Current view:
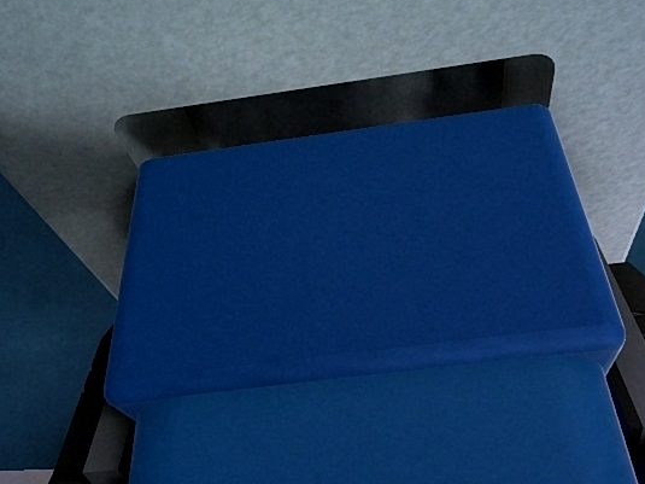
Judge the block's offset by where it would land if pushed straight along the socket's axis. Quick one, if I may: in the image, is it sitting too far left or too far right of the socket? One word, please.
right
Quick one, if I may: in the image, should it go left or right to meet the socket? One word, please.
left
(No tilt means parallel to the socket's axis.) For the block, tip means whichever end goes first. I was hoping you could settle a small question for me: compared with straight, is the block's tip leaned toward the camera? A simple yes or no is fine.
Yes
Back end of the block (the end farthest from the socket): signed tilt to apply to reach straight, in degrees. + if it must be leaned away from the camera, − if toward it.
-2.2°
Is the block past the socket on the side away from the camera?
Yes
